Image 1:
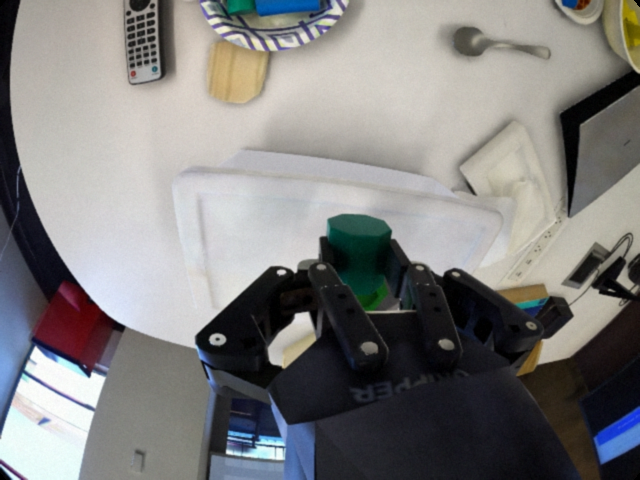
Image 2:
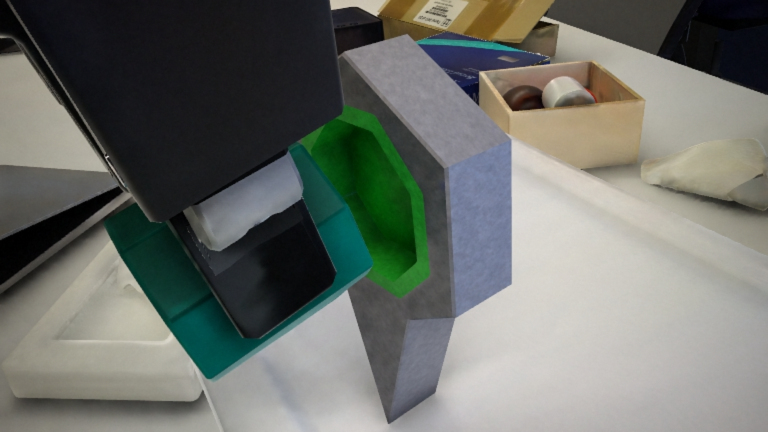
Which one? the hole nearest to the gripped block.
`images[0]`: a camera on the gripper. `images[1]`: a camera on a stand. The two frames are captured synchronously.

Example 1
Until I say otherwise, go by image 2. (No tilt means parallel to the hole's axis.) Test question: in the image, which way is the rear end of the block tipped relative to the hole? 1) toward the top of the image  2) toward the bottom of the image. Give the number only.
2

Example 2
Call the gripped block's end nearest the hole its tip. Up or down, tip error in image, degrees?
Up 10°

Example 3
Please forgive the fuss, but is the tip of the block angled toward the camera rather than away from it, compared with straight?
Yes

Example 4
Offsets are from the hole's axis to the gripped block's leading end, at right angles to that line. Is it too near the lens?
Yes

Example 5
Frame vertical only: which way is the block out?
Toward the top

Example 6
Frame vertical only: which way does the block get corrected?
Toward the bottom

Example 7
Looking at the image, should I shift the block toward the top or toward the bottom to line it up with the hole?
Shift it toward the bottom of the image.
